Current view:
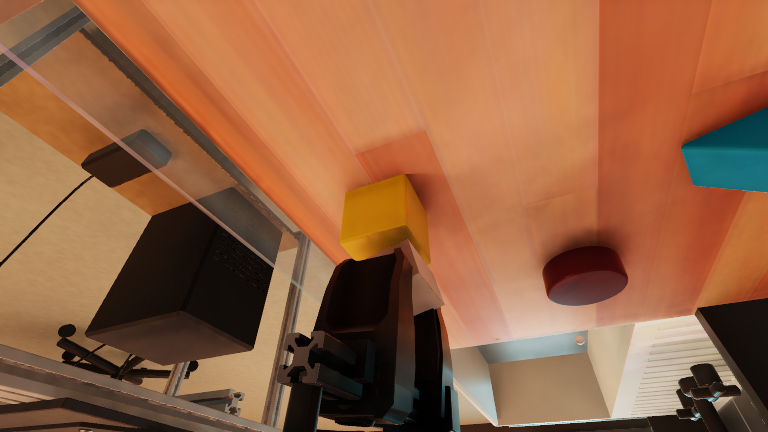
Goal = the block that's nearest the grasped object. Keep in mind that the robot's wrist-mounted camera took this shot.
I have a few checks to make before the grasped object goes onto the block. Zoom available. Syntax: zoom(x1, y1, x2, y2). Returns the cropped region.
zoom(280, 170, 450, 340)
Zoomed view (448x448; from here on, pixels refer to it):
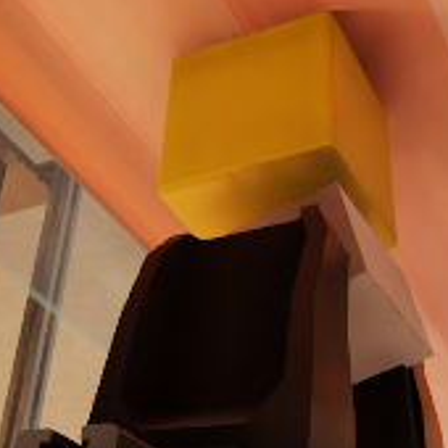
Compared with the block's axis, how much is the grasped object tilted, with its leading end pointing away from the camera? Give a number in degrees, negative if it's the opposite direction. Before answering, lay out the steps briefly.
Leading end at [284, 271]
10 mm back along its center line: [300, 330]
If it were straight, that would be at [283, 333]
The difference has a component of 1.1 px nearer to the camera
At about 3.44 px/mm, that's 1.1 / 3.44 = 0.3 mm
Its tail end leans asin(0.3 / 10) = 2° that way, so its leading end points further from the camera
Final answer: 2
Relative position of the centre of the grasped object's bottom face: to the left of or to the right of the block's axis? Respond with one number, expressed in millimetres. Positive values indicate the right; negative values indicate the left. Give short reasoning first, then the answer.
Leading end at [284, 271], block at [280, 223]
Gap along the axis ≈ 10.7 mm
Pushed straight on, it lands at [284, 211]
Its miss has a component of 3.8 px to the right
Scale that way ≈ 6.44 px/mm
Offset = 3.8 / 6.44 = 0.6 mm
Final answer: 0.6
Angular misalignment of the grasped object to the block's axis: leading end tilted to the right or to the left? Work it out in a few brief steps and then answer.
Leading end at [284, 271]
10 mm back along its center line: [300, 330]
If it were straight, that would be at [283, 333]
The difference has a component of 16.5 px to the right
At about 7.16 px/mm, that's 16.5 / 7.16 = 2.3 mm
Its tail end leans asin(2.3 / 10) = 13° that way, so its leading end points to the left
Final answer: Left
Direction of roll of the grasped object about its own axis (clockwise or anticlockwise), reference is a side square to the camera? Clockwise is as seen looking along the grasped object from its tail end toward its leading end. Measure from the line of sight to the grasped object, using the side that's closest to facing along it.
Anticlockwise
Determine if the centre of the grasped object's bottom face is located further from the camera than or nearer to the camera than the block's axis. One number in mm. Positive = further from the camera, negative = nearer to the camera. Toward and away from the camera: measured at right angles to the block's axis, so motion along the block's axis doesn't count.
-3.1
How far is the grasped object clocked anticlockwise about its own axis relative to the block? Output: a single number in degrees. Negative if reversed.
1
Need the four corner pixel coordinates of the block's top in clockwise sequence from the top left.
[151, 193], [334, 144], [401, 250], [237, 287]
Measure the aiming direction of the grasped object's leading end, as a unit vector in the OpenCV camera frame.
[-0.22, -0.72, 0.66]
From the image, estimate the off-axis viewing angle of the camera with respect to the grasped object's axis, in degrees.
58°
